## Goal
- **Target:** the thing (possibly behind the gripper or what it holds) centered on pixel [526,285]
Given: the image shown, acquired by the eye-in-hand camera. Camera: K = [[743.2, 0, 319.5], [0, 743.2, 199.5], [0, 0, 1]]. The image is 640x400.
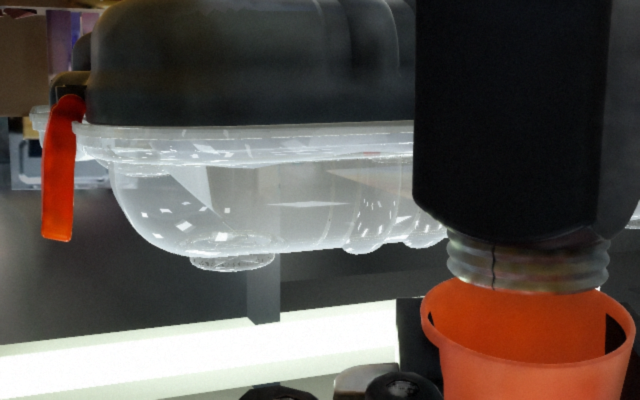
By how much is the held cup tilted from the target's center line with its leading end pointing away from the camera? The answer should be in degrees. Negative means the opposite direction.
-8.2
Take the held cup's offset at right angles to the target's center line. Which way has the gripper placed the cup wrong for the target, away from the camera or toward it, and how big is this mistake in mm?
Toward the camera, 3.1 mm.
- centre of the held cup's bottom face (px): (524, 310)
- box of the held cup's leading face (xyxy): [420, 269, 635, 362]
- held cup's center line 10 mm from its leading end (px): (521, 355)
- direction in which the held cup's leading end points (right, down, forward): [-0.03, -0.95, -0.30]
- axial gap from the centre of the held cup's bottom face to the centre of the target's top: 4.0 mm
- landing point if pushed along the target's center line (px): (525, 290)
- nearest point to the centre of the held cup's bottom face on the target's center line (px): (525, 305)
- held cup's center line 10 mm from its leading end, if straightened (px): (522, 358)
